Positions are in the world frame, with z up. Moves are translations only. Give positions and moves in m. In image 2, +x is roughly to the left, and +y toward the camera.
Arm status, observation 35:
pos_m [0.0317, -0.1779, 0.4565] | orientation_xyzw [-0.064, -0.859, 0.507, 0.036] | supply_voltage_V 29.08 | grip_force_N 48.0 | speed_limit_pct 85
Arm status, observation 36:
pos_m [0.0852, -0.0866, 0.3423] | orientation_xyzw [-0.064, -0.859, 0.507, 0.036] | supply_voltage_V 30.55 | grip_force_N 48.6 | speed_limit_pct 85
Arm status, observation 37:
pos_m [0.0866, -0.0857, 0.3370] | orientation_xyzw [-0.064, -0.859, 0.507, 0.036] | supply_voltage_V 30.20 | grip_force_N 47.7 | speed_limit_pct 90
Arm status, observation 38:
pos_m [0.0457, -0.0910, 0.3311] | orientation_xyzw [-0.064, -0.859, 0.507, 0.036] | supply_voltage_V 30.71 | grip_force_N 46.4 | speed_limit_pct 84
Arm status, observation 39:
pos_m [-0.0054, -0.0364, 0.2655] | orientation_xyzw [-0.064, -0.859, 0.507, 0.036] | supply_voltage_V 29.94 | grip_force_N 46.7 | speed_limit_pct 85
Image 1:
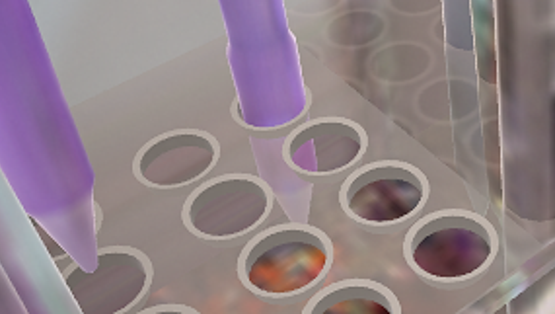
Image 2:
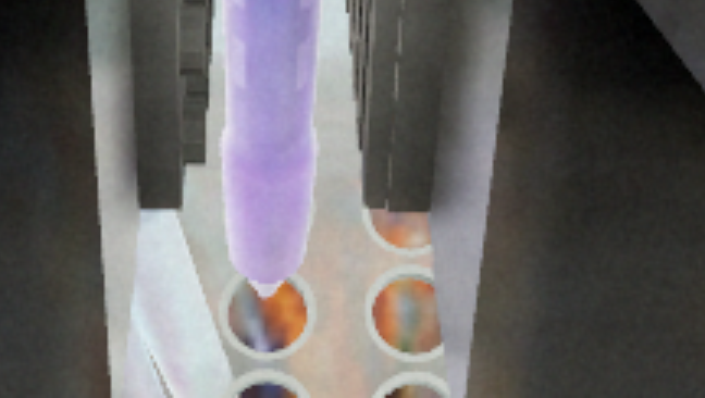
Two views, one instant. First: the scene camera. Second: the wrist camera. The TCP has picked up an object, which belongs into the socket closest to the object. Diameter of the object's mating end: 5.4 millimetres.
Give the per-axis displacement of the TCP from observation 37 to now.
[-0.0920, 0.0493, -0.0715]
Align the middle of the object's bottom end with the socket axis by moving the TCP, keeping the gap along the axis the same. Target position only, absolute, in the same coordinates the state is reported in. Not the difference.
[-0.0053, -0.0343, 0.2655]
